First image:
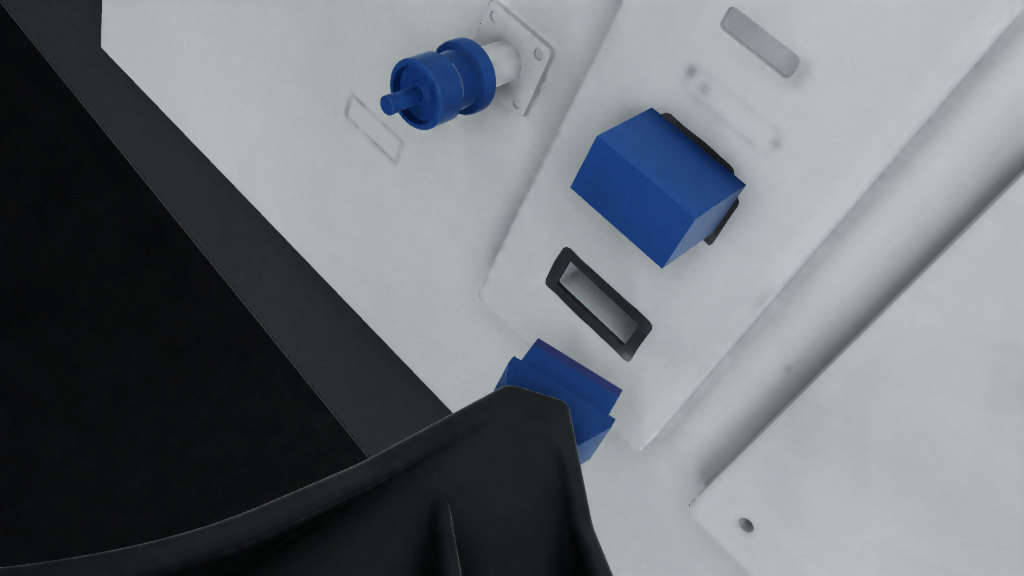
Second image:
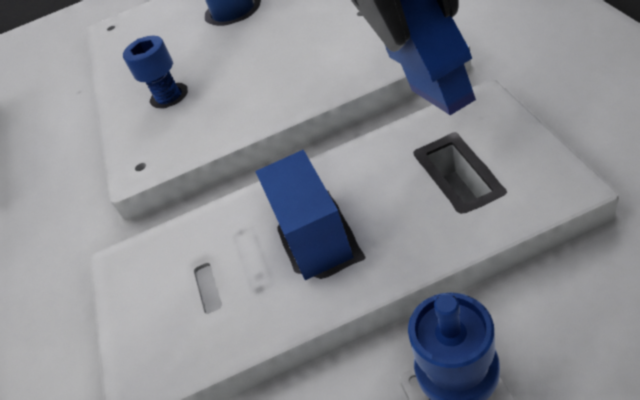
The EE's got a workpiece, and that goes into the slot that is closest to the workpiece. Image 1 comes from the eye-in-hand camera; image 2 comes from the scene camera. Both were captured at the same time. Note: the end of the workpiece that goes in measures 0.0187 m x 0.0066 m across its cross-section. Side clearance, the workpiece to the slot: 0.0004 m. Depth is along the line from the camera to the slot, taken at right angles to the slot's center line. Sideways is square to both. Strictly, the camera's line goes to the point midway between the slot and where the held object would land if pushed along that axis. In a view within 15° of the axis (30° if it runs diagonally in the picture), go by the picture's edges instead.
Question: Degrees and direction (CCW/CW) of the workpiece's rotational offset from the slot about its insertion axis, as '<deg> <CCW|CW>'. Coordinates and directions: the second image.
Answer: 4 CCW
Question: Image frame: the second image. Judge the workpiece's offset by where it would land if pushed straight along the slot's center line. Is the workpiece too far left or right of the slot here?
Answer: left
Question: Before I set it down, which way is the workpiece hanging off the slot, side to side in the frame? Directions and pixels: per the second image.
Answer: Left
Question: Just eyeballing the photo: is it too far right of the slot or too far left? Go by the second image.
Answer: It's too far left.
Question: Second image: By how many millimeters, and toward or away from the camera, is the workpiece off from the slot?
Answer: 8.4 mm away from the camera.
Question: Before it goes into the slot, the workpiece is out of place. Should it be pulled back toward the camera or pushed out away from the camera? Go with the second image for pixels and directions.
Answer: Pulled back
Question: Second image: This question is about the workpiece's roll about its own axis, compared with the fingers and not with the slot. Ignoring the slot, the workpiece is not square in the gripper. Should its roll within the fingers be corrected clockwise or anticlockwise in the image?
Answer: Clockwise
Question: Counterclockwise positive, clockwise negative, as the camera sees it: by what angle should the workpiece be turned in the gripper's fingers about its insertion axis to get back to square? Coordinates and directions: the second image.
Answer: -6°
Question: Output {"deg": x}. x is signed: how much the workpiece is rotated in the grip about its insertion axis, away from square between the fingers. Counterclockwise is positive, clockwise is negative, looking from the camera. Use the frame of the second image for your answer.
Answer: {"deg": 6}
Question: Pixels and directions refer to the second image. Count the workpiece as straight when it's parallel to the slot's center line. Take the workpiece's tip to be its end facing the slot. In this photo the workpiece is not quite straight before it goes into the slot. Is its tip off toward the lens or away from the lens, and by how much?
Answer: Toward the lens, 10°
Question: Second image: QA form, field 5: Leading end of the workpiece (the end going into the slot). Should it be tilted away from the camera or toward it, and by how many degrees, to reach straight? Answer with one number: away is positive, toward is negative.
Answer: 10°
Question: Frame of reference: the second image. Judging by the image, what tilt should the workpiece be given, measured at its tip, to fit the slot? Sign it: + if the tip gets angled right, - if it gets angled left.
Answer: -12°
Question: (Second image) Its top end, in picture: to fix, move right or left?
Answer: right
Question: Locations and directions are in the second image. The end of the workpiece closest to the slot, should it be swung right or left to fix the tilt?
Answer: It should be swung left.
